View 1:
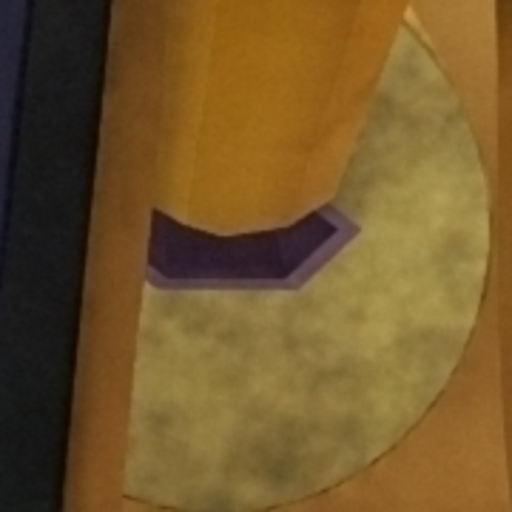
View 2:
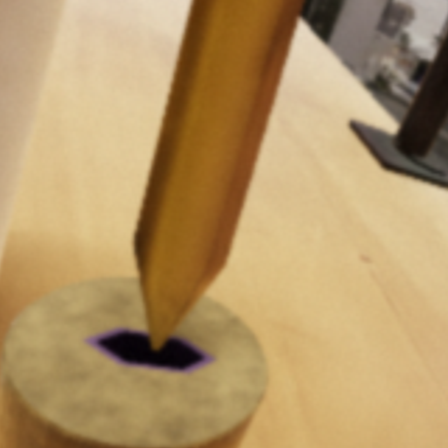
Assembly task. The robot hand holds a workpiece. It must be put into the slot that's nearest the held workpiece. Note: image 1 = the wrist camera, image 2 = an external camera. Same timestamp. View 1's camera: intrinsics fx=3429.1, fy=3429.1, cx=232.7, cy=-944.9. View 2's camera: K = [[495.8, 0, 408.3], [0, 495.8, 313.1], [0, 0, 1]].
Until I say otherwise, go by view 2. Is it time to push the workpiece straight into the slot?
Not yet. Swing the workpiece's rear end 18° to the near side, pivoting on its leading end. Then guide it straight in.
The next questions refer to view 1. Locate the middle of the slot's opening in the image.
[220, 228]
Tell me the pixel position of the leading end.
[223, 233]
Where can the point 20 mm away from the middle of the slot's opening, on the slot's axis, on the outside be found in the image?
[226, 294]
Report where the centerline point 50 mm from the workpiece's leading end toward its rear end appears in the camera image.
[254, 88]
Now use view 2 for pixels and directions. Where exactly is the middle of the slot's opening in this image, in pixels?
[153, 350]
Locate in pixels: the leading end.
[155, 349]
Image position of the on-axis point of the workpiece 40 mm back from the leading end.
[229, 76]
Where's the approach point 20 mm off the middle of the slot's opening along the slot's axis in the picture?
[185, 242]
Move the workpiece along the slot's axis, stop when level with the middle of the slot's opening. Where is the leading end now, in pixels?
[154, 351]
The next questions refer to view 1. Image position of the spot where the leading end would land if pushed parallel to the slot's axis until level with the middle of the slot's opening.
[223, 232]
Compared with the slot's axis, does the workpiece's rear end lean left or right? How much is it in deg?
right, 1°
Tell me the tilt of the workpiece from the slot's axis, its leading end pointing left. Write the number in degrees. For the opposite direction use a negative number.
1
